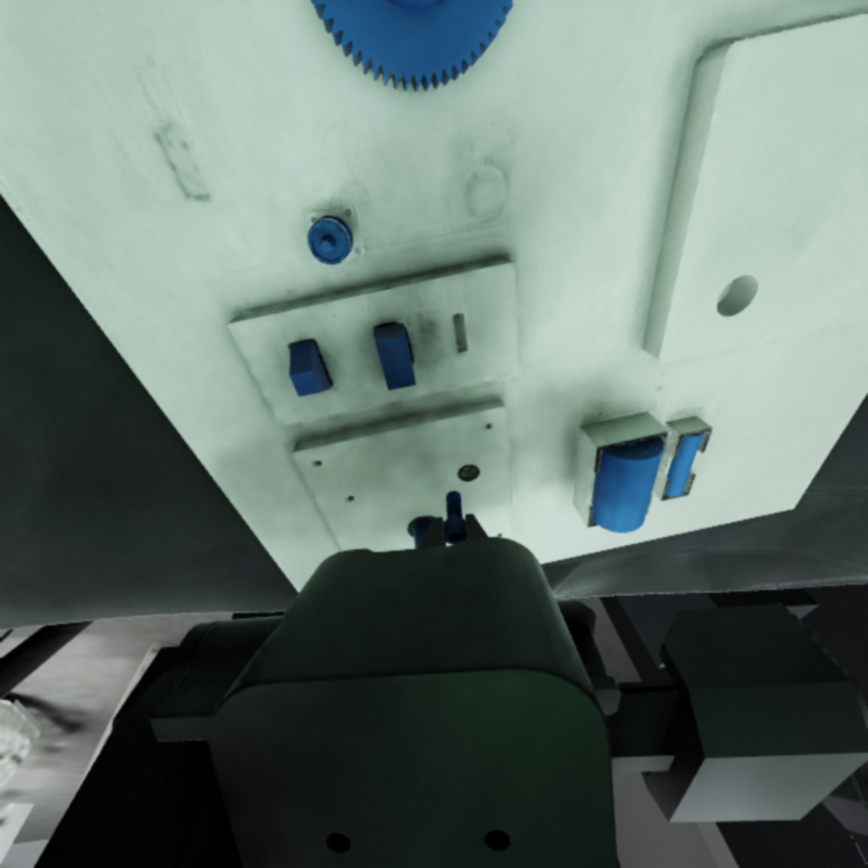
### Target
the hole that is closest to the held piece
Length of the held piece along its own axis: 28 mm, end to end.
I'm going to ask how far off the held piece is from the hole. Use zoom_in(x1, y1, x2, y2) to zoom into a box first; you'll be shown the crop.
zoom_in(370, 440, 510, 580)
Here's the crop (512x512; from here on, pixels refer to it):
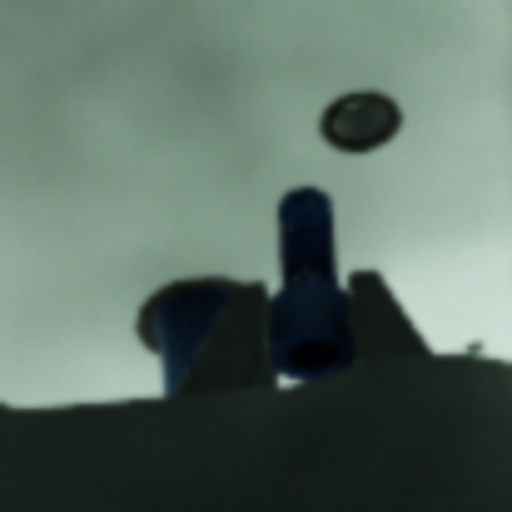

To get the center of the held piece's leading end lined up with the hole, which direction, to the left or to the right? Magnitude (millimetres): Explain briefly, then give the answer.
Leading end at (304, 203), hole at (361, 122)
Gap along the axis ≈ 10.4 mm
Pushed straight in, it lands at (293, 156)
Its miss has a component of 74.6 px to the left
Scale that way ≈ 6.46 px/mm
Offset = 74.6 / 6.46 = 11.5 mm
=> Right, 11.5 mm

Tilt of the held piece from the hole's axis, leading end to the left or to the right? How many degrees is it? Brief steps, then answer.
Leading end at (304, 203)
20 mm back along its center line: (310, 309)
If it were straight, that would be at (329, 307)
The difference has a component of 18.8 px to the left
At about 7.32 px/mm, that's 18.8 / 7.32 = 2.6 mm
Its tail end leans asin(2.6 / 20) = 7° that way, so its leading end points to the right
=> Right, 7°

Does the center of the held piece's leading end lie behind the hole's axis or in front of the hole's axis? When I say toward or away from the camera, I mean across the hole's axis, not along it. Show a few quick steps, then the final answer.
Leading end at (304, 203), hole at (361, 122)
Gap along the axis ≈ 10.4 mm
Pushed straight in, it lands at (293, 156)
Its miss has a component of 15.6 px away from the viewer
Scale that way ≈ 4.68 px/mm
Offset = 15.6 / 4.68 = 3.3 mm
=> Behind
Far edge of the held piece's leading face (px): (310, 221)
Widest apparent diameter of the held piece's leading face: 53 px
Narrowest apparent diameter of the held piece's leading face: 37 px
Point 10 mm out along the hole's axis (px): (375, 166)
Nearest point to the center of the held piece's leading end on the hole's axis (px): (375, 168)
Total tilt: 7°
